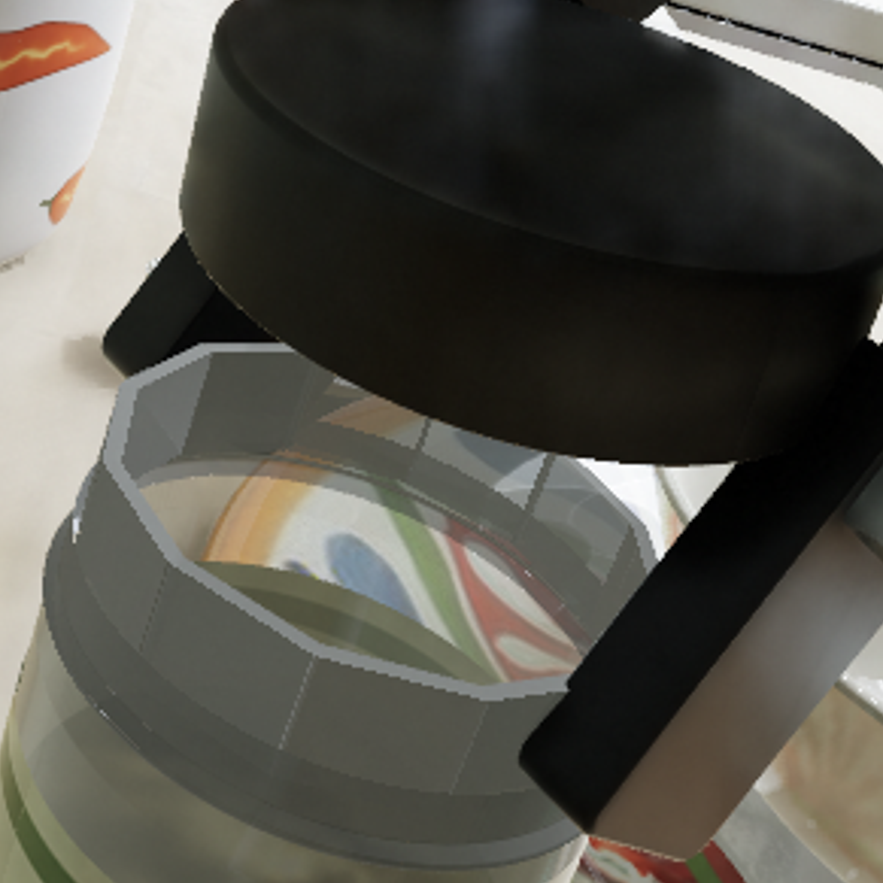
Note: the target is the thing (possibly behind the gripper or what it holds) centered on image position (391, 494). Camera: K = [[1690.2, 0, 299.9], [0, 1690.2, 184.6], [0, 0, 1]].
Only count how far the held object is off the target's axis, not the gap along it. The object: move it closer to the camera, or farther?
Closer

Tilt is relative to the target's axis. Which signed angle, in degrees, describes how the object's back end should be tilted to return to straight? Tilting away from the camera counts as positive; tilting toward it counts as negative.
+4°

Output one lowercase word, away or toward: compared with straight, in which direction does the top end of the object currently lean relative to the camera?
toward

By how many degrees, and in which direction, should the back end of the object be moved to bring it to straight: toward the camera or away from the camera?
4°, away from the camera

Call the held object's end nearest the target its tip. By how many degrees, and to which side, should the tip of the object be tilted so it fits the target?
3° to the left

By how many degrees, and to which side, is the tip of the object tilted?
3° to the right

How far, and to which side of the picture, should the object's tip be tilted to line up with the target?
3° to the left

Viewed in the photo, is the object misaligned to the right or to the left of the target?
Right

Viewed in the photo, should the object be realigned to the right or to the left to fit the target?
Left

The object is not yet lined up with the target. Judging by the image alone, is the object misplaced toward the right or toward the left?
Toward the right
